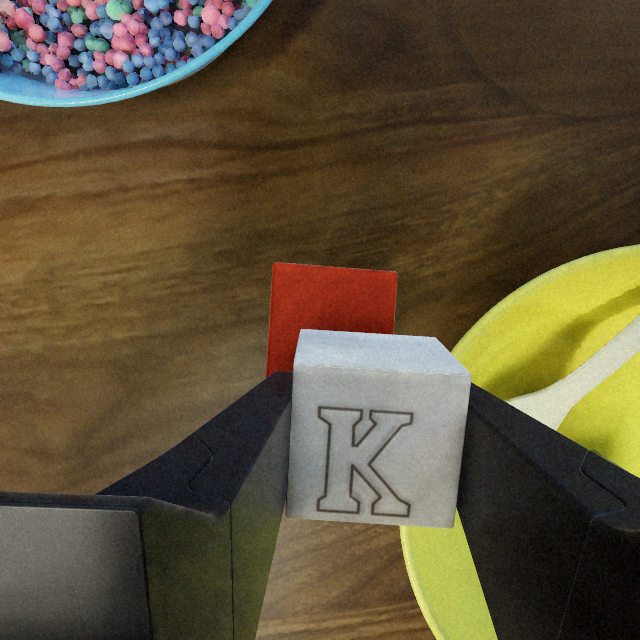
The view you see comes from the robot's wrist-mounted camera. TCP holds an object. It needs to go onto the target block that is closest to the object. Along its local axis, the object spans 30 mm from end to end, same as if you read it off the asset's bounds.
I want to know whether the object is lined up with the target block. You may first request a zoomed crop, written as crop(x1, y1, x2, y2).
crop(120, 190, 510, 580)
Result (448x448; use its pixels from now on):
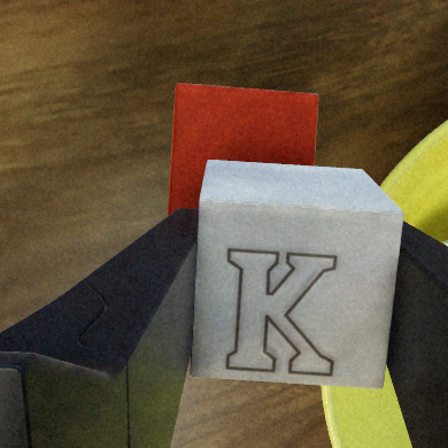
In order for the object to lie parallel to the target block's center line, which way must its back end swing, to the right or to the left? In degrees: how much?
1° left
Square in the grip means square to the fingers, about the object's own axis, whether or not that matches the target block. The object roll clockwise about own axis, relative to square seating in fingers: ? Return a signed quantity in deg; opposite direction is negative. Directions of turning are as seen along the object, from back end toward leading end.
1
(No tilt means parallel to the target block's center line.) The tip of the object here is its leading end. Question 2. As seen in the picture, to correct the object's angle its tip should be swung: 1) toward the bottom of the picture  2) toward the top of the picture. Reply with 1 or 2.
1
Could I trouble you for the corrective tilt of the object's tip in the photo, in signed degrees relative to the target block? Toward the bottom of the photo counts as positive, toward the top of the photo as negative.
+8°
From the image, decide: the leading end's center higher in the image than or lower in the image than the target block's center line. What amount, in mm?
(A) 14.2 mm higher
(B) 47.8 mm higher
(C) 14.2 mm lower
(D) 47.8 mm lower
C
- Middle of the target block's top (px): x=242, y=160
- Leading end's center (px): x=279, y=234
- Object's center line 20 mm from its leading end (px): x=287, y=272
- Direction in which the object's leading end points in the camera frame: [0.01, -0.17, 0.98]
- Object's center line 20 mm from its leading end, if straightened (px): x=286, y=256
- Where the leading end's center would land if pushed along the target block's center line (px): x=278, y=231
